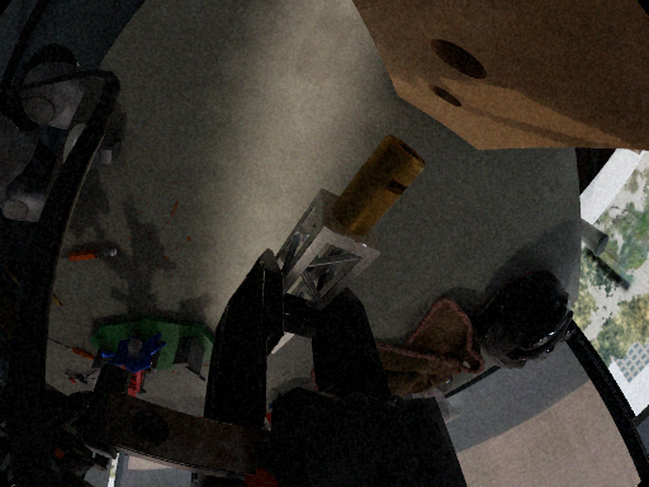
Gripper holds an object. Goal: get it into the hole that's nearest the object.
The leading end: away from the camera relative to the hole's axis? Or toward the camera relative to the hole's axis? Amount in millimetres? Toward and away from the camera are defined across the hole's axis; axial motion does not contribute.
Away, 2 mm
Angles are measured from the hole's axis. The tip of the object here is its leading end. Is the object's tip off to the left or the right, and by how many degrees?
The right, 6.0°
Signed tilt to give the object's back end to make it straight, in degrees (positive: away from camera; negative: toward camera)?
-8.4°
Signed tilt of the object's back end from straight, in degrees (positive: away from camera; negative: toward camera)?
+8.4°
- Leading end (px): (407, 148)
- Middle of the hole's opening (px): (458, 59)
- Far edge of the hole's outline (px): (453, 67)
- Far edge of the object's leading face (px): (409, 146)
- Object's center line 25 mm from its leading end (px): (359, 207)
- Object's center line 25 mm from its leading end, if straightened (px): (363, 216)
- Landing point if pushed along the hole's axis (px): (461, 64)
